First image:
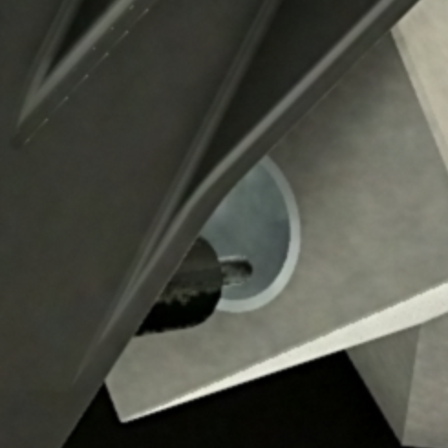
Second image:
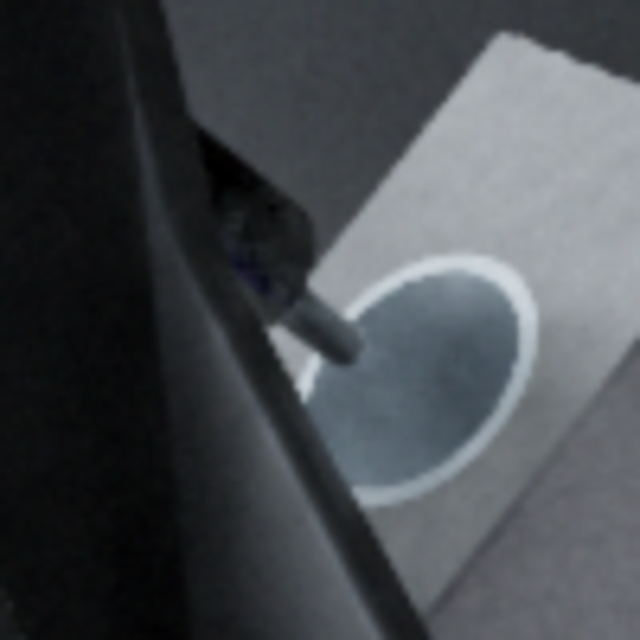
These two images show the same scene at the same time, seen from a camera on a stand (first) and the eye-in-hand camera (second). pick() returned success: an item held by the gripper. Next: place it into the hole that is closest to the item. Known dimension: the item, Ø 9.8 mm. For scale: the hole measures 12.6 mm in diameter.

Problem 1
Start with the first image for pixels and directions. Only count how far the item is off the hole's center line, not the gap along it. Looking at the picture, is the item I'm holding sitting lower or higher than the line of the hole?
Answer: lower
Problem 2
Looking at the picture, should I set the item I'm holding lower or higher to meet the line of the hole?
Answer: higher
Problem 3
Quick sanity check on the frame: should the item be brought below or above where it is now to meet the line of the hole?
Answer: Above
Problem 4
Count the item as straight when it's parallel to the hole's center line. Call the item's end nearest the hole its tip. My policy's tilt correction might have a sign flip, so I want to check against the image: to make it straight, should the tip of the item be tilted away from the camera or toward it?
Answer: The tip should be tilted toward the camera.
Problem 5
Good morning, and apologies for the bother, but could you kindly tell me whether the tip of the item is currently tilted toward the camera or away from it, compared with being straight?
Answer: Away
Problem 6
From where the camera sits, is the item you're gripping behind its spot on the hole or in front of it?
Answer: In front
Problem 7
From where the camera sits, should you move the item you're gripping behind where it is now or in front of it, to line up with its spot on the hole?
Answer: Behind
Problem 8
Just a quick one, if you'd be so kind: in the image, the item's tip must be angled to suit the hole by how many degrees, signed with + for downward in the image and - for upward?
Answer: -4°
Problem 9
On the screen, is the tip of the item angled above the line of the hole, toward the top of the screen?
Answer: No
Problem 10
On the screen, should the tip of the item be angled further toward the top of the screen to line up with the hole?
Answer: Yes
